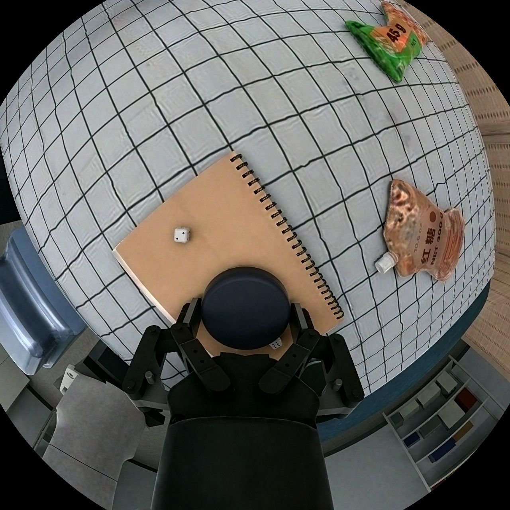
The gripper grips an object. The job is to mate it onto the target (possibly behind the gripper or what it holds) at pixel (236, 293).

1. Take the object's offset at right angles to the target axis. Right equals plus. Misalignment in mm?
7 mm
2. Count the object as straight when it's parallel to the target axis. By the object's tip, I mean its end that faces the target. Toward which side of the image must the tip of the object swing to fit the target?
Left
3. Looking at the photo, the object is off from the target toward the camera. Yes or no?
No
